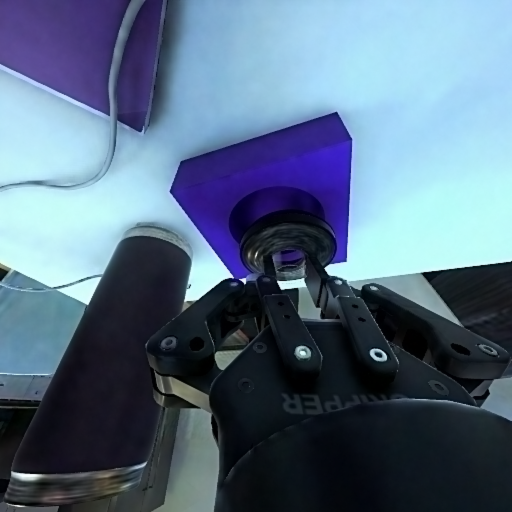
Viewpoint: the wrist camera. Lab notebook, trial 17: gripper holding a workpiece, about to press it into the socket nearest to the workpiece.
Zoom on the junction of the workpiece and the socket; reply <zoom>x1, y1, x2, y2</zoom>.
<zoom>190, 130, 390, 330</zoom>
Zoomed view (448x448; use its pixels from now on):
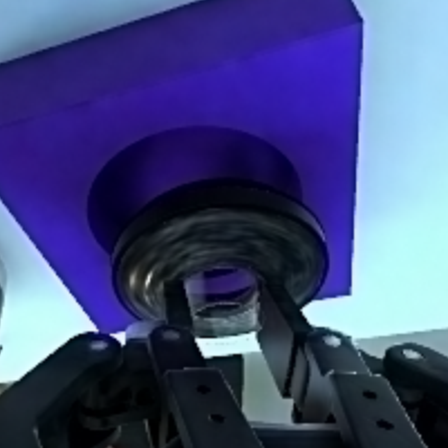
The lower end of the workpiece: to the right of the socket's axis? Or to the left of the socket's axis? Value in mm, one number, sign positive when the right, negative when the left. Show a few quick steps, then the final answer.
Leading end at (214,249), socket at (193,216)
Gap along the axis ≈ 13.2 mm
Pushed straight in, it lands at (211,224)
Its miss has a component of 17.7 px to the right
Scale that way ≈ 2.59 px/mm
Offset = 17.7 / 2.59 = 6.8 mm
Answer: 6.8
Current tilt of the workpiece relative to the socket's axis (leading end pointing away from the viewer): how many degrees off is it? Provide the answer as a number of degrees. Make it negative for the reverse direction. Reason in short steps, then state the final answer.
Leading end at (214,249)
30 mm back along its center line: (222,315)
If it were straight, that would be at (222,317)
The difference has a component of 1.1 px toward the viewer
At about 1.57 px/mm, that's 1.1 / 1.57 = 0.7 mm
Its tail end leans asin(0.7 / 30) = 1° that way, so its leading end points away from the viewer
Answer: 1
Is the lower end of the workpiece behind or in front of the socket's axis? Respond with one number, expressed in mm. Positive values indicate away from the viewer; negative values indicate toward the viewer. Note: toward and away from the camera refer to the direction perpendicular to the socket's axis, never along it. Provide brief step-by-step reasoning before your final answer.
Leading end at (214,249), socket at (193,216)
Gap along the axis ≈ 13.2 mm
Pushed straight in, it lands at (211,224)
Its miss has a component of 9.7 px away from the viewer
Scale that way ≈ 1.78 px/mm
Offset = 9.7 / 1.78 = 5.4 mm
Answer: 5.4
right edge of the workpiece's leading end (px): (309,240)
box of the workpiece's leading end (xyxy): [122, 177, 309, 303]
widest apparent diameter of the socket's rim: 217 px
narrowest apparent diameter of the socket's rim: 153 px
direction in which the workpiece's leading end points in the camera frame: [0.00, -0.79, 0.62]
